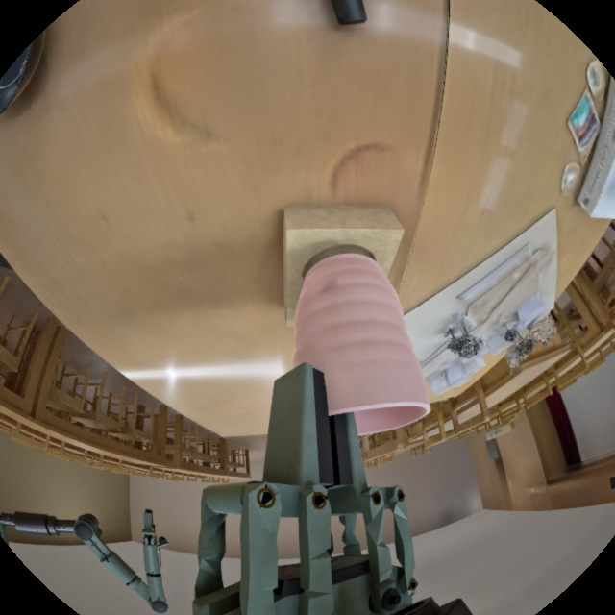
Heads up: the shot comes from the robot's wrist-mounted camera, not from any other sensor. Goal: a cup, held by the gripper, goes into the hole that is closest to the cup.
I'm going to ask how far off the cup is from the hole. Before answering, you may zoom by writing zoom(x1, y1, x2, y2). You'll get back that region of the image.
zoom(170, 170, 500, 500)
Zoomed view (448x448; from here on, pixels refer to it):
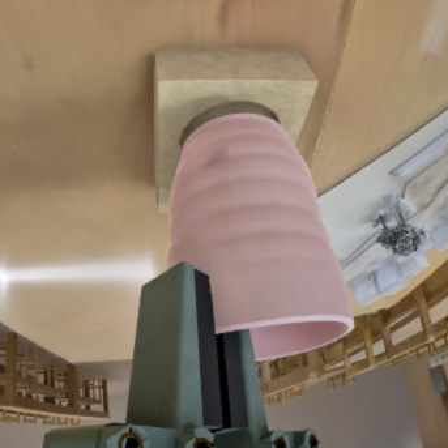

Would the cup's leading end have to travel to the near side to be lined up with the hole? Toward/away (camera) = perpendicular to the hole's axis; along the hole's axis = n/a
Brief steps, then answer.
Leading end at (236, 152), hole at (231, 142)
Gap along the axis ≈ 21.1 mm
Pushed straight in, it lands at (228, 126)
Its miss has a component of 16.0 px to the near side
Scale that way ≈ 1.18 px/mm
Offset = 16.0 / 1.18 = 13.6 mm
Answer: no
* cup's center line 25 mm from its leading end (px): (243, 190)
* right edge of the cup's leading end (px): (289, 140)
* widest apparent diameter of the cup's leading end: 109 px
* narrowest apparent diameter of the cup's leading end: 72 px
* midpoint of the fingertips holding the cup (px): (192, 295)
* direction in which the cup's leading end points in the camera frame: [-0.05, -0.80, 0.60]
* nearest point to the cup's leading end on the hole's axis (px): (238, 168)
